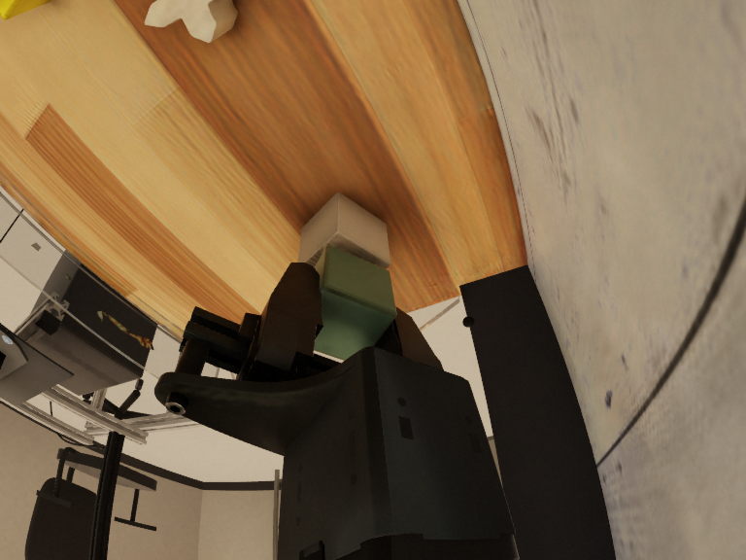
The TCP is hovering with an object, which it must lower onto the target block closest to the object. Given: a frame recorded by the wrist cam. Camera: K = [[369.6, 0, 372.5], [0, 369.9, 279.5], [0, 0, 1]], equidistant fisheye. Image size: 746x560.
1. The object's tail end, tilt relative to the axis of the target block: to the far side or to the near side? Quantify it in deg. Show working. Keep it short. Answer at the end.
If it were straight, the object would be seen about 49° from end-on
It's seen about 35° from end-on
Its tail end leans 49 - 35 = 14° to the near side, so its leading end points to the far side
=> near side, 14 degrees
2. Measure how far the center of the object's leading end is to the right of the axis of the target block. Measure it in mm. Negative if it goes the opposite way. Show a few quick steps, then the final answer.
Leading end at (343, 284), target block at (343, 268)
Gap along the axis ≈ 8.5 mm
Pushed straight on, it lands at (343, 269)
Its miss has a component of 0.2 px right
Scale that way ≈ 2.3 px/mm
Offset = 0.2 / 2.3 = 0.1 mm
=> 0.1
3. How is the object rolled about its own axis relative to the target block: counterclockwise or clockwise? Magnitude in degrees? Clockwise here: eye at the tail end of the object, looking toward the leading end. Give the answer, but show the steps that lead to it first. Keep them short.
Across its leading end, its midline runs from (312, 271) to (373, 296)
Matched to the target block, that would run from (316, 265) to (369, 301)
So it's rolled about 13° counterclockwise
=> counterclockwise, 13 degrees
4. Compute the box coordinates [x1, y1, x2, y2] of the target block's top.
[295, 232, 392, 298]
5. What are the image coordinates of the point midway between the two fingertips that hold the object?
(341, 304)
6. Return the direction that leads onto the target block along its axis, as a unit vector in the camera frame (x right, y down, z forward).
[-0.05, -0.75, 0.66]
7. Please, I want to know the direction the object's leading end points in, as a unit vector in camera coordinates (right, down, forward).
[-0.06, -0.57, 0.82]
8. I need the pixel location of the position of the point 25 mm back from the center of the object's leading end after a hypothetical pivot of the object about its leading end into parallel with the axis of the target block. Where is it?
(343, 334)
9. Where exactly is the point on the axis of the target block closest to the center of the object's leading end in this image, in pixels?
(343, 283)
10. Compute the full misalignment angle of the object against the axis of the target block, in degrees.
14 degrees
